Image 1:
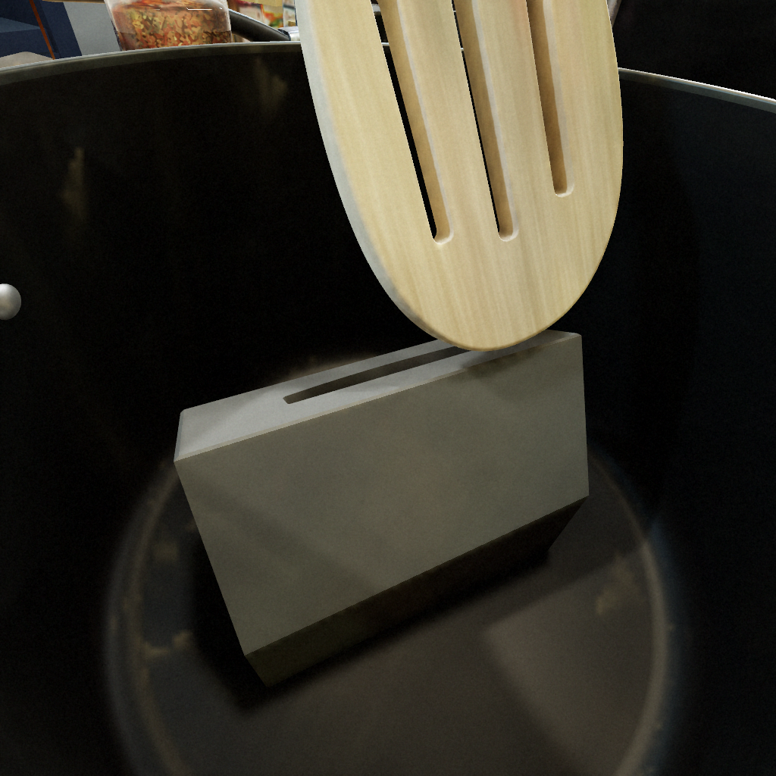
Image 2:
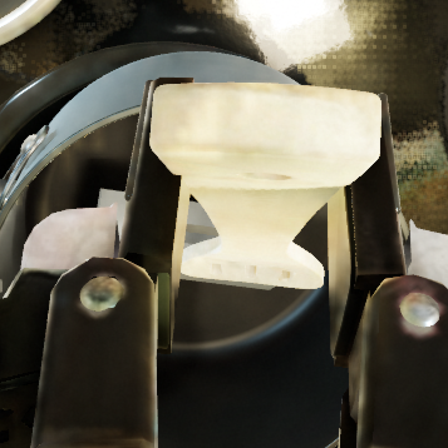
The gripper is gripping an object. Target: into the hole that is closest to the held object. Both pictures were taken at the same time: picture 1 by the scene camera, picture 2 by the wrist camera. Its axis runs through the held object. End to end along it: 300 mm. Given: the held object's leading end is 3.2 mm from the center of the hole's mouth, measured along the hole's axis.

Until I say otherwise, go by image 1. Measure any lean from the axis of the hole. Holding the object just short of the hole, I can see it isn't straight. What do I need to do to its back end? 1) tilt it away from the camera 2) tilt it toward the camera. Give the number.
1
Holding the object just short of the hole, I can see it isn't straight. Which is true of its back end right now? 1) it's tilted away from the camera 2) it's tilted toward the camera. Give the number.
2
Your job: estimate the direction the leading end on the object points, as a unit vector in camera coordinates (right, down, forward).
[0.28, 0.87, 0.40]
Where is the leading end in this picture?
(520, 337)
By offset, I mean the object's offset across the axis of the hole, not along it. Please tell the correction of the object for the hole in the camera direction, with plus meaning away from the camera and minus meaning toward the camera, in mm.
+3.2 mm
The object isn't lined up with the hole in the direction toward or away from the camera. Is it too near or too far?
Too near
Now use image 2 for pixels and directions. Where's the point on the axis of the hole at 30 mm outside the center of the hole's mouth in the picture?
(212, 224)
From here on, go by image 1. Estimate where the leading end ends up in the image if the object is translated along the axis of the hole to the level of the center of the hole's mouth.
(521, 352)
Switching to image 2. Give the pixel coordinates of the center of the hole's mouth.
(204, 235)
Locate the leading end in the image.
(249, 276)
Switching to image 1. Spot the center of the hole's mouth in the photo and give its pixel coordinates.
(400, 365)
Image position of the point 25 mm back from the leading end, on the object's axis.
(499, 216)
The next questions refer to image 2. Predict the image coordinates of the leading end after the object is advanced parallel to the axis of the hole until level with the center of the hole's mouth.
(248, 277)
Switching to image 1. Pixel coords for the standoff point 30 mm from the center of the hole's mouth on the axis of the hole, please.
(375, 230)
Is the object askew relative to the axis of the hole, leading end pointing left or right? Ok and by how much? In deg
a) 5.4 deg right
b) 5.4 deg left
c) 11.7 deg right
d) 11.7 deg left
a
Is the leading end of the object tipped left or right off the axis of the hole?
Right
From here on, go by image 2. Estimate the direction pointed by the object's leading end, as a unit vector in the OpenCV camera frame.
[-0.06, 0.21, 0.98]
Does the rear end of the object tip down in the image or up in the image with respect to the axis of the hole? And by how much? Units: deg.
2.9 deg down
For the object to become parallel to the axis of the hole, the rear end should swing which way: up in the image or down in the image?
Up
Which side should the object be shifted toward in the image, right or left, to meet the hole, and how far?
Left, 20.0 mm
